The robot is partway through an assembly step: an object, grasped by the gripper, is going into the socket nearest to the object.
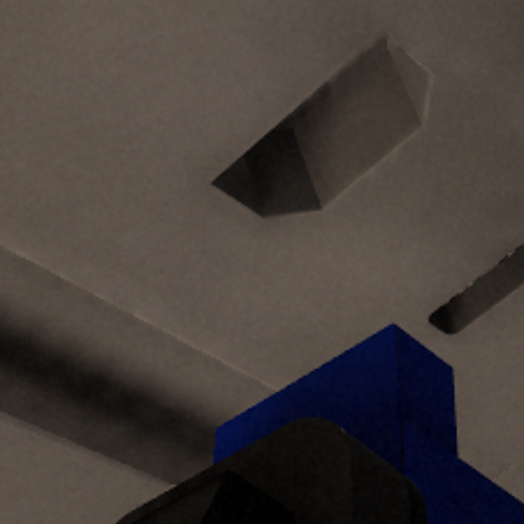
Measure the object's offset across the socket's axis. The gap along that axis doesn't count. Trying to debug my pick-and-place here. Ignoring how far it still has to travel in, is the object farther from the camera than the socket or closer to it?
Closer

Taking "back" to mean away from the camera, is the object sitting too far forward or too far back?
too far forward

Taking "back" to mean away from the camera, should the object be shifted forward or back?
back

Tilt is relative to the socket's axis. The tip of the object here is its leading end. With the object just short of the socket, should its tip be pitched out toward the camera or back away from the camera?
Out toward the camera

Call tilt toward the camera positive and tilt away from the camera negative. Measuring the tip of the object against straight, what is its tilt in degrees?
-4°

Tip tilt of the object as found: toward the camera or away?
As found, the tip is tilted 4° away from the camera.

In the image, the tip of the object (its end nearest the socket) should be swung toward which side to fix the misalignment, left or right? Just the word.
left

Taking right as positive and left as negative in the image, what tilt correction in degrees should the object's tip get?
-15°

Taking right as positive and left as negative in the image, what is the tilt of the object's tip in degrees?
15°

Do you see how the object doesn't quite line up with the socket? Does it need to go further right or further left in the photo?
It needs to go further right.

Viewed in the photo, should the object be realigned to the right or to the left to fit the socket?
Right

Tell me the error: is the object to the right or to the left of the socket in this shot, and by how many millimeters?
To the left, 6.3 millimeters
